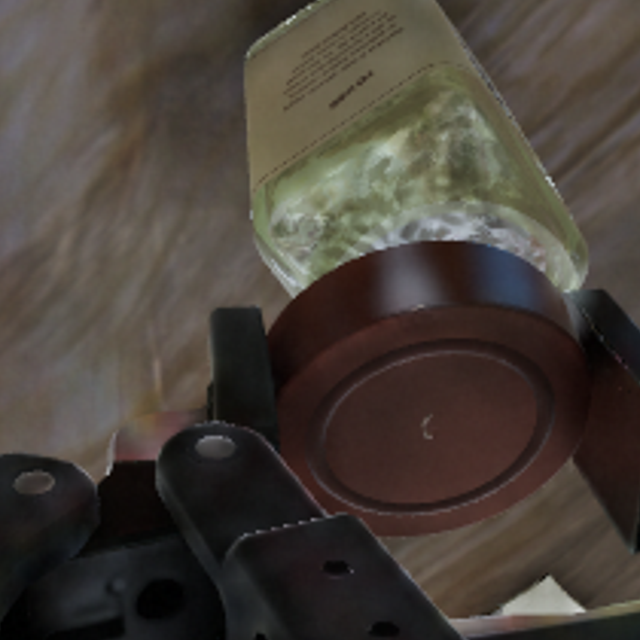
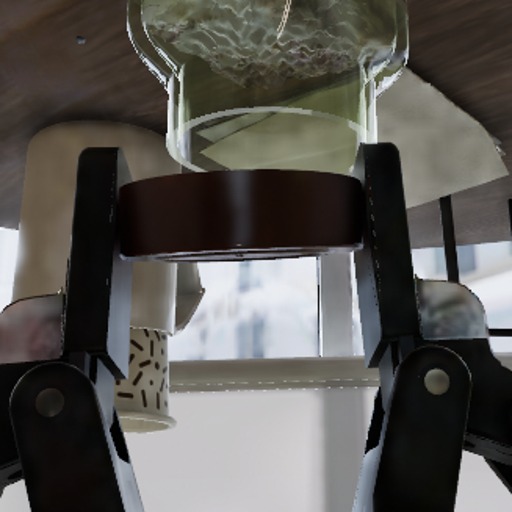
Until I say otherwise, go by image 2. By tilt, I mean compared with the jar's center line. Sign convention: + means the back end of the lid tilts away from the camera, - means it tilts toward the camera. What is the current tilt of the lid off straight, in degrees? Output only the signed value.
+10.9
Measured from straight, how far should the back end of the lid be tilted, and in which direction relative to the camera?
10.9°, toward the camera
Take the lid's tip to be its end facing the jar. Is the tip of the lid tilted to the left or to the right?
The tip is tilted to the left.
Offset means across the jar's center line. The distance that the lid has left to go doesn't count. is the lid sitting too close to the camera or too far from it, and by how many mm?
too far from the camera, 3.2 mm
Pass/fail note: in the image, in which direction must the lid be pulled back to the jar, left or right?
Right
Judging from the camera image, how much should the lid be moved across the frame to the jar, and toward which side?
5.7 mm toward the right
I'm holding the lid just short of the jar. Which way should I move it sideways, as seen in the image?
Right.
